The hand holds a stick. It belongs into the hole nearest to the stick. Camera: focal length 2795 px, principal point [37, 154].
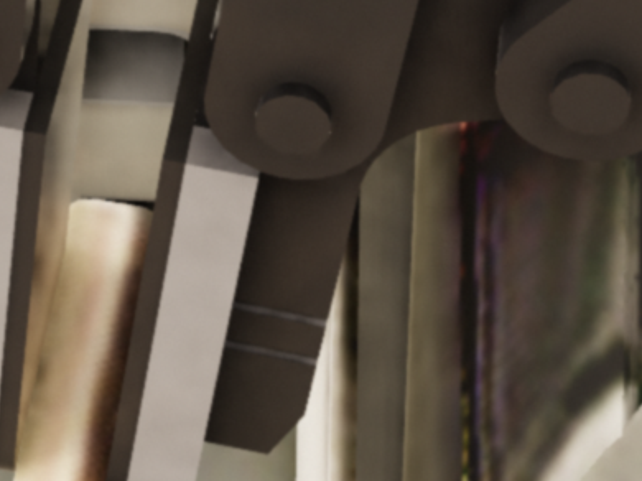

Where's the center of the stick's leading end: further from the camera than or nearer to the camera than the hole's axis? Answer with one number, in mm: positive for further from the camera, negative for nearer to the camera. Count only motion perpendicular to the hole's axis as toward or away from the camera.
1.8
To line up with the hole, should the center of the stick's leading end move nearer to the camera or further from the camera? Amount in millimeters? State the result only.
Nearer, 1.8 mm
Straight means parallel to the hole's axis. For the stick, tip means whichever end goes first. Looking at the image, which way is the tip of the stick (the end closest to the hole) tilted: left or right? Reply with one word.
right
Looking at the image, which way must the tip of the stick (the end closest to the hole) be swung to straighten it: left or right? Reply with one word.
left
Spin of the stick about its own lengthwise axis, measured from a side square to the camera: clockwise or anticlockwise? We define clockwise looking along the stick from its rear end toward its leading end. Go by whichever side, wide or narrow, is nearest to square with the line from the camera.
Anticlockwise
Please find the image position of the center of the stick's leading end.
[117, 218]
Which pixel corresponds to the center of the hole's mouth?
[125, 65]
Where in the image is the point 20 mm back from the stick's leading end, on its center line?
[74, 409]
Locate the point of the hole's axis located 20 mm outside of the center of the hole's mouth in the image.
[115, 245]
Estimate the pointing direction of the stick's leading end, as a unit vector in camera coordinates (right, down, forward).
[0.18, -0.73, 0.66]
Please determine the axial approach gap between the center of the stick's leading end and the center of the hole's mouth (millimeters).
15.7 mm
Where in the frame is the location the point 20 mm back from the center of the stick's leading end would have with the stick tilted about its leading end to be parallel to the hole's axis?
[106, 415]
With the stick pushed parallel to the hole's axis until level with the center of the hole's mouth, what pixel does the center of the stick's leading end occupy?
[124, 79]
